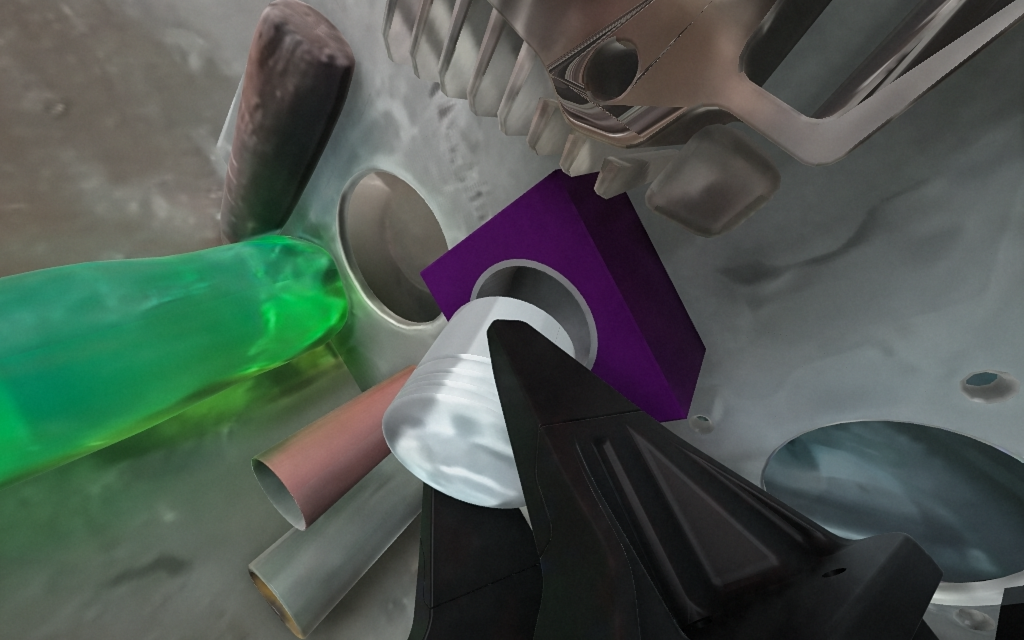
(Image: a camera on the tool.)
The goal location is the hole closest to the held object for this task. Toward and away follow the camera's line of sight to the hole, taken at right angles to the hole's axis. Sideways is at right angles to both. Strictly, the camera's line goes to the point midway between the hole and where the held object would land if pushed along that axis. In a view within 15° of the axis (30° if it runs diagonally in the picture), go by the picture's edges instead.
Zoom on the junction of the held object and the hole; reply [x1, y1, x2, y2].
[330, 160, 660, 490]
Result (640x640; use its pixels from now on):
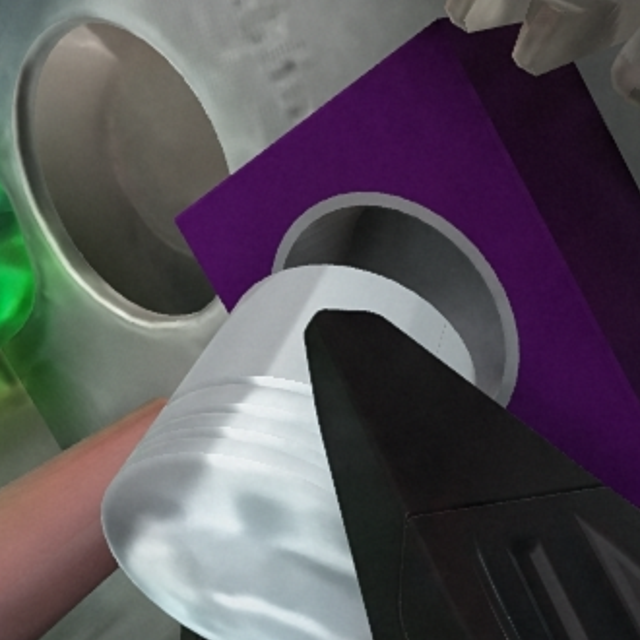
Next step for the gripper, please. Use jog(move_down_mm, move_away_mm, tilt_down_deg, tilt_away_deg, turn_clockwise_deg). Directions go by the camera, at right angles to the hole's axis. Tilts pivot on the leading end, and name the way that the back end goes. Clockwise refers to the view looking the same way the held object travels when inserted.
jog(-1.8, -4.5, -18, 3, 0)
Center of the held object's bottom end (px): (348, 372)
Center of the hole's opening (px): (382, 330)
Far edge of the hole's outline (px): (314, 387)
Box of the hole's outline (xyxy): [279, 205, 505, 442]
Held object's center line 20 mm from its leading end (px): (311, 456)
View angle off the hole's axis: 40°
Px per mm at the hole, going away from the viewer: 4.3
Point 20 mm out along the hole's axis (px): (320, 381)
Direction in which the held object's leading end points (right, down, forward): [0.27, -0.57, 0.77]
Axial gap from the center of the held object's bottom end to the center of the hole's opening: 9 mm
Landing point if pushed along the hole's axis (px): (374, 350)
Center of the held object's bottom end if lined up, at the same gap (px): (356, 351)
